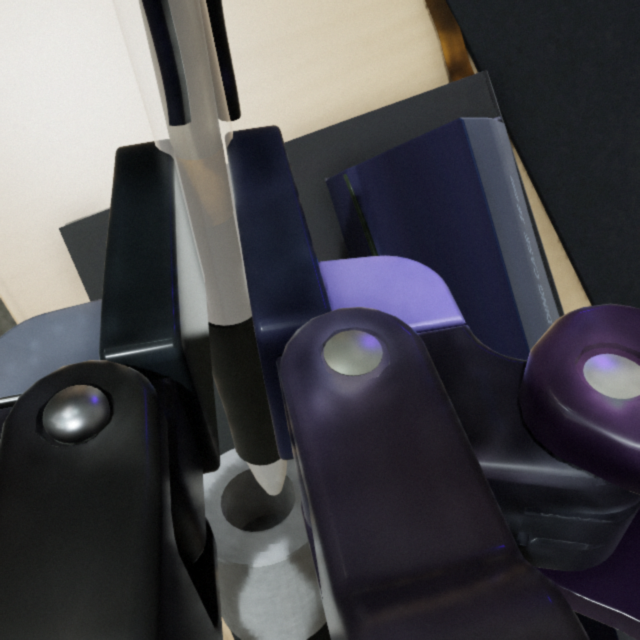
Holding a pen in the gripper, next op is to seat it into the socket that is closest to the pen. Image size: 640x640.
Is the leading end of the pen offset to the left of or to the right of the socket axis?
Right
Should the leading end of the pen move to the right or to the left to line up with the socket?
Left
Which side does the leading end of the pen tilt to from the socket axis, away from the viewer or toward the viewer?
Away
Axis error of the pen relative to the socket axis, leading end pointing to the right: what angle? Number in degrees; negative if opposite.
1
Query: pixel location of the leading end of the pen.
(274, 488)
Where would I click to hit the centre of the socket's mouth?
(258, 497)
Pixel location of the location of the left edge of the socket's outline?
(220, 507)
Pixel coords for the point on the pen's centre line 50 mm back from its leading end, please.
(238, 326)
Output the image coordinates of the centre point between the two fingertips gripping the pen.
(209, 201)
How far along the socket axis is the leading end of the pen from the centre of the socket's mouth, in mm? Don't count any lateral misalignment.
3.1 mm
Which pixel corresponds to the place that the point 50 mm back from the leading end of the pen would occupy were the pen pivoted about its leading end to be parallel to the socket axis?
(238, 310)
